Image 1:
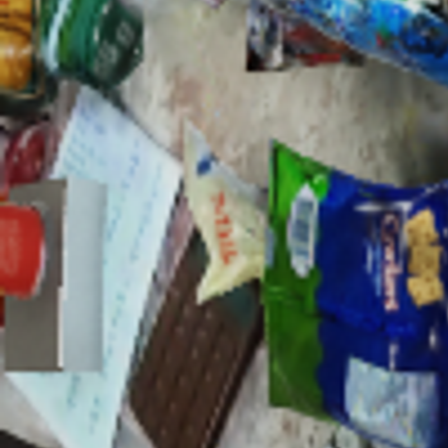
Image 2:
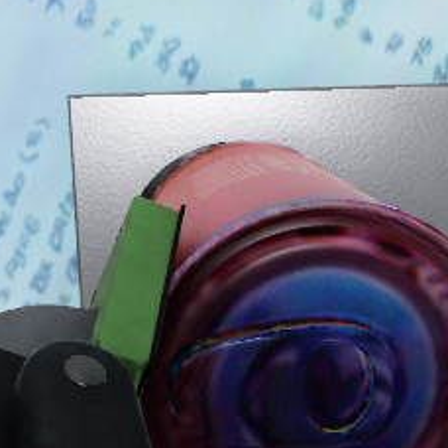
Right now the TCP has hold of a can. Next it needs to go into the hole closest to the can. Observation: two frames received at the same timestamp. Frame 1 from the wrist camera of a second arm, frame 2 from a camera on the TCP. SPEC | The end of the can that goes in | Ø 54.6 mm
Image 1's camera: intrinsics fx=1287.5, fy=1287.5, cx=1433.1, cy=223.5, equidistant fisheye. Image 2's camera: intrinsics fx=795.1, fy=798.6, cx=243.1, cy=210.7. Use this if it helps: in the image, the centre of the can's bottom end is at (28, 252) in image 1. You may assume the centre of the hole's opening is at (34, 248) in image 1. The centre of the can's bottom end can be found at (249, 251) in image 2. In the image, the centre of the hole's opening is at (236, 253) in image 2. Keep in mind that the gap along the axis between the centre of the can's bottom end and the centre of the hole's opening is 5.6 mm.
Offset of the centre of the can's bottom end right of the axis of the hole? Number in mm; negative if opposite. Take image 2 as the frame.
2.7
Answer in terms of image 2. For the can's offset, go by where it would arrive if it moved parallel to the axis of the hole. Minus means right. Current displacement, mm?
-2.7 mm
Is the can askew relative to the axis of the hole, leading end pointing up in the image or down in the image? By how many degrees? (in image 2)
Up, 2°
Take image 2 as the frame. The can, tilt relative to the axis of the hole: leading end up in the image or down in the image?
Up
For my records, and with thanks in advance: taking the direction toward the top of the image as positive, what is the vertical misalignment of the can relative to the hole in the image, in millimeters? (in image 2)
+1.4 mm
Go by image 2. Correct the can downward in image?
Yes
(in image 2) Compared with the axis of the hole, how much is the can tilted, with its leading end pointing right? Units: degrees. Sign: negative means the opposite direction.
-1
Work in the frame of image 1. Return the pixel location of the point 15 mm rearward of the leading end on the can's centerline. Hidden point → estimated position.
(9, 249)
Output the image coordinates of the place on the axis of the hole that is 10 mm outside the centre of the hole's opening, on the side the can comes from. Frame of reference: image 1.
(22, 246)
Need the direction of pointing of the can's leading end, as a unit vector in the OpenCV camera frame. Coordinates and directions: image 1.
[-0.01, 0.10, 0.99]
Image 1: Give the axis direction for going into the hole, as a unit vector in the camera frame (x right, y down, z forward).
[-0.04, 0.11, 0.99]
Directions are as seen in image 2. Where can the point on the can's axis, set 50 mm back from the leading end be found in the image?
(284, 312)
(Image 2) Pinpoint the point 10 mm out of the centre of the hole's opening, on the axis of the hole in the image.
(240, 261)
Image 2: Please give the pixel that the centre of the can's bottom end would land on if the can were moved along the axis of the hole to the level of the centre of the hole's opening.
(247, 247)
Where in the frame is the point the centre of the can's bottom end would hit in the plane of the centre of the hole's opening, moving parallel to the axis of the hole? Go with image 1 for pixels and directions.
(35, 253)
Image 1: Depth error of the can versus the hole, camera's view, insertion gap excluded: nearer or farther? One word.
nearer
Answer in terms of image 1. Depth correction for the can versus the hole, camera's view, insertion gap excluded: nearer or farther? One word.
farther
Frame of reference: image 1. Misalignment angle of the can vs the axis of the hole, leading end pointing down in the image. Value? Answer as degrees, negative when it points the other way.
-1
